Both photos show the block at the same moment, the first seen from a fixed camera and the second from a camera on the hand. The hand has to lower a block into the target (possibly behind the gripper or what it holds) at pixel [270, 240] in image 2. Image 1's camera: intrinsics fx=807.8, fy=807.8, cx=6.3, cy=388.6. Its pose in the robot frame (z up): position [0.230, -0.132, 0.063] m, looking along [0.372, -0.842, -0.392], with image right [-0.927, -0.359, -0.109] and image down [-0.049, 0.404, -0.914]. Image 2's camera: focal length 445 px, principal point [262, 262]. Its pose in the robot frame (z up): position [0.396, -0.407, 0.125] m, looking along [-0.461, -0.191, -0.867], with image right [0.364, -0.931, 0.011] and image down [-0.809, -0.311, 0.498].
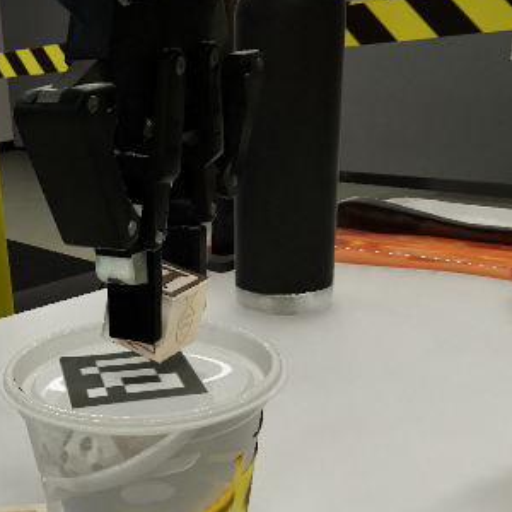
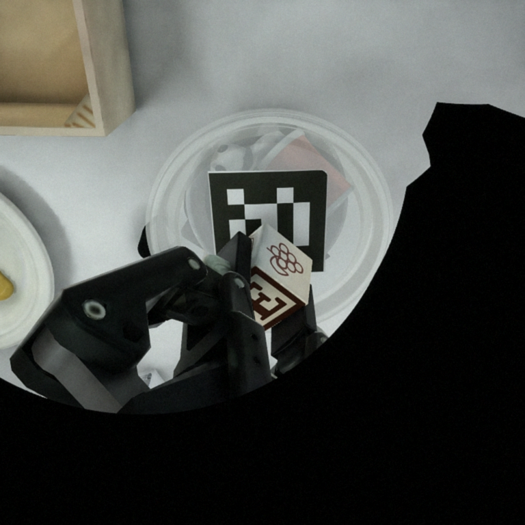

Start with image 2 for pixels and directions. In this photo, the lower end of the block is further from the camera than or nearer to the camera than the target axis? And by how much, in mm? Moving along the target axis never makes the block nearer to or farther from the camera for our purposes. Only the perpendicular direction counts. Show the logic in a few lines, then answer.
Image 2: leading end at [268, 257], target at [270, 240]
Image 1: leading end at [148, 339], target at [138, 359]
Let g be the gap along the axis, d the offset away from image 2's camera, and s the offset to the right in image 2
s ≈ -1.1 mm
In image 2 it looks 8.1 mm out along the axis: 0.45 g + 0.89 d + 0.01 s = 8.1
In image 1 it looks 8.4 mm out along the axis: 0.93 g + 0.07 d + 0.36 s = 8.4
Solving: g = 9.1 mm, d = 4.5 mm
Final answer: Further, 4.5 mm
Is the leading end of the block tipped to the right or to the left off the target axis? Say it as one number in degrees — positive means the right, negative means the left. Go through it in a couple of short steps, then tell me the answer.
Leading end at [268, 257]
20 mm back along its center line: [262, 286]
If it were straight, that would be at [269, 280]
The difference has a component of 7.8 px to the left
At about 2.3 px/mm, that's 7.8 / 2.3 = 3.4 mm
Its rear end leans asin(3.4 / 20) = 10° that way, so its leading end points to the right
Final answer: 10
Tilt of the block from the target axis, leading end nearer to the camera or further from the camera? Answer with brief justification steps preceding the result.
Leading end at [268, 257]
20 mm back along its center line: [262, 286]
If it were straight, that would be at [269, 280]
The difference has a component of 6.8 px further from the camera
At about 1.94 px/mm, that's 6.8 / 1.94 = 3.5 mm
Its rear end leans asin(3.5 / 20) = 10° that way, so its leading end points nearer to the camera
Final answer: Nearer
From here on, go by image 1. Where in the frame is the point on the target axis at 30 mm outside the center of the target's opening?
[135, 292]
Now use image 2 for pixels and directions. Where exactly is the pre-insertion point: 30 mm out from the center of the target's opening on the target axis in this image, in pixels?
[271, 272]
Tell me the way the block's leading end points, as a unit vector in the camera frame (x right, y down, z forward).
[0.15, -0.64, 0.75]
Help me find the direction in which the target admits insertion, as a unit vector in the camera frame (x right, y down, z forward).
[-0.01, -0.50, 0.87]
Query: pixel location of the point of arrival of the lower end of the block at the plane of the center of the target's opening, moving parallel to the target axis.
[268, 248]
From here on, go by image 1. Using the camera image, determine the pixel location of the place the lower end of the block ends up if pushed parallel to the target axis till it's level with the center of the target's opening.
[149, 359]
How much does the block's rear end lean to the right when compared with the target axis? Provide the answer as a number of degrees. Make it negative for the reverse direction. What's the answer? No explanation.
12
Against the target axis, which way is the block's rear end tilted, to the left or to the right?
Right
